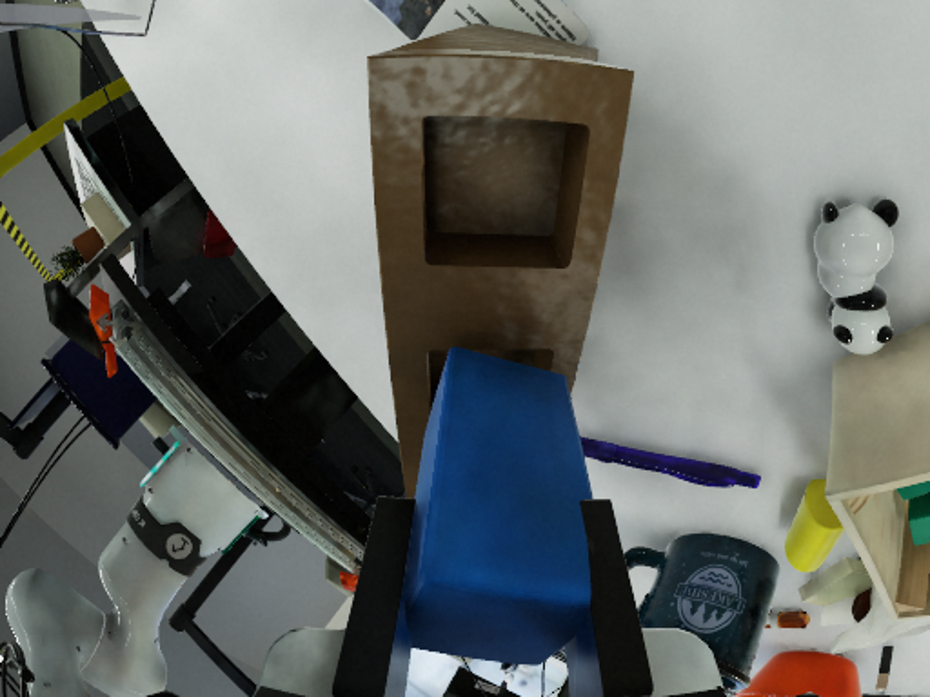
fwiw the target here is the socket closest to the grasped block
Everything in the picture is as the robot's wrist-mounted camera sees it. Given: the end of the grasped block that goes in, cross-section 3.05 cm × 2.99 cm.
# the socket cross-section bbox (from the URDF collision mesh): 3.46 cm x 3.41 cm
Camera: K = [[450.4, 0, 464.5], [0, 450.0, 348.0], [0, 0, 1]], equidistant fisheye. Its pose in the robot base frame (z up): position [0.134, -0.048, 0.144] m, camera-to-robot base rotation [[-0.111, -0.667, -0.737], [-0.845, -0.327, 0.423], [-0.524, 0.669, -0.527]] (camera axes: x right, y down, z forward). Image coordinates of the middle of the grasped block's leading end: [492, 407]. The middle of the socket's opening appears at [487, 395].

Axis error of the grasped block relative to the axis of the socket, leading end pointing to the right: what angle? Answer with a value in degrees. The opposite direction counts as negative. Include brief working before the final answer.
Leading end at [492, 407]
50 mm back along its center line: [494, 583]
If it were straight, that would be at [517, 596]
The difference has a component of 20.5 px to the left
At about 5.49 px/mm, that's 20.5 / 5.49 = 3.7 mm
Its rear end leans asin(3.7 / 50) = 4° that way, so its leading end points to the right
Final answer: 4
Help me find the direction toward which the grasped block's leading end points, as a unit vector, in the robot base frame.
[-0.28, 0.50, -0.82]
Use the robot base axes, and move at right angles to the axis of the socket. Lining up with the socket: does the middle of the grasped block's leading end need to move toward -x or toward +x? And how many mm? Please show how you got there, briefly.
Move to the right ≈ -0.8 mm, along [0.01, -0.81, -0.59]
Move further from the camera ≈ 7.5 mm, along [-0.99, -0.09, 0.11]
x: -0.8 × 0.01 + 7.5 × -0.99 = -7.4 mm
Final answer: 7.4 mm -x
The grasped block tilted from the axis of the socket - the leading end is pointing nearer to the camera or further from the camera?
further
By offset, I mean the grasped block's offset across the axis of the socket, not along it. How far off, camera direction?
7.5 mm too close to the camera.
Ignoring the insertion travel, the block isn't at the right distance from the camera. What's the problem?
It's too close to the camera.
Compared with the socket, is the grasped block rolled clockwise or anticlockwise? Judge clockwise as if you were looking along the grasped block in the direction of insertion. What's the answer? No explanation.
clockwise
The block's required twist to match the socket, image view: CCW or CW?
CCW
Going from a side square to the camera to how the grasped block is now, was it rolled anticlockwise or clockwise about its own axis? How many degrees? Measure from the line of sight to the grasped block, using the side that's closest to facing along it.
18 deg clockwise
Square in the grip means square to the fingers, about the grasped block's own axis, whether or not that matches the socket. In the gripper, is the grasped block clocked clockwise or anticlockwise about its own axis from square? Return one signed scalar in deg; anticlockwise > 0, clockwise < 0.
-15
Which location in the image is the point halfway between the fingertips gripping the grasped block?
[492, 532]
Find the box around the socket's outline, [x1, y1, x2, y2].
[426, 348, 555, 435]
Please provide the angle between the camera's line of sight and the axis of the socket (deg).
46
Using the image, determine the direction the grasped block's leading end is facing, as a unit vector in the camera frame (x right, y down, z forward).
[0.04, -0.52, 0.85]
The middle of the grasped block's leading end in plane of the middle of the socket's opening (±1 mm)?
no
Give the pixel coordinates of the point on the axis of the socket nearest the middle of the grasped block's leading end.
[491, 426]
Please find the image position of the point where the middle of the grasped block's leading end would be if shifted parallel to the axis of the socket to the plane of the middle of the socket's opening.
[488, 376]
